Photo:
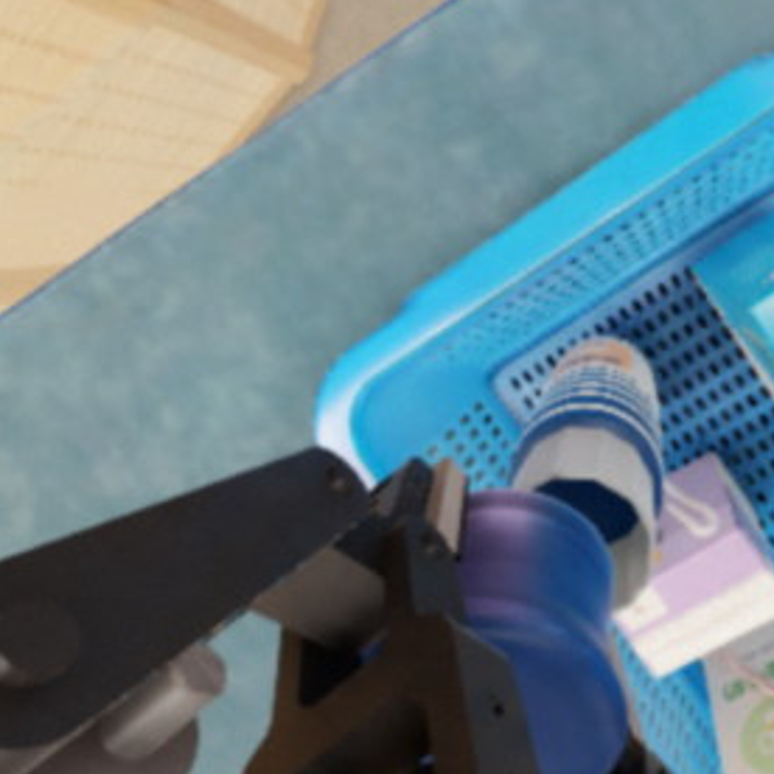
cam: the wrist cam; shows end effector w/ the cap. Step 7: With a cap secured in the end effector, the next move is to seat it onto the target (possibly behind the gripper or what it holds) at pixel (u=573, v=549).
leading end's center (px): [509, 577]
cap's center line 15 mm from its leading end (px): [499, 629]
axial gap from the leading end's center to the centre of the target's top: 13.9 mm
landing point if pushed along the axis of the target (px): [520, 546]
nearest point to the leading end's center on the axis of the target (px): [567, 580]
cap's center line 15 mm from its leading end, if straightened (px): [494, 617]

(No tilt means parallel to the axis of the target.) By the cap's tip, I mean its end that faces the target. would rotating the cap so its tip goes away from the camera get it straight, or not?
yes

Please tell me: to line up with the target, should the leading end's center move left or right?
right

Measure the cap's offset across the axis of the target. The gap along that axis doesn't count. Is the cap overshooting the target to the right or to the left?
left
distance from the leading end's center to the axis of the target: 13.1 mm
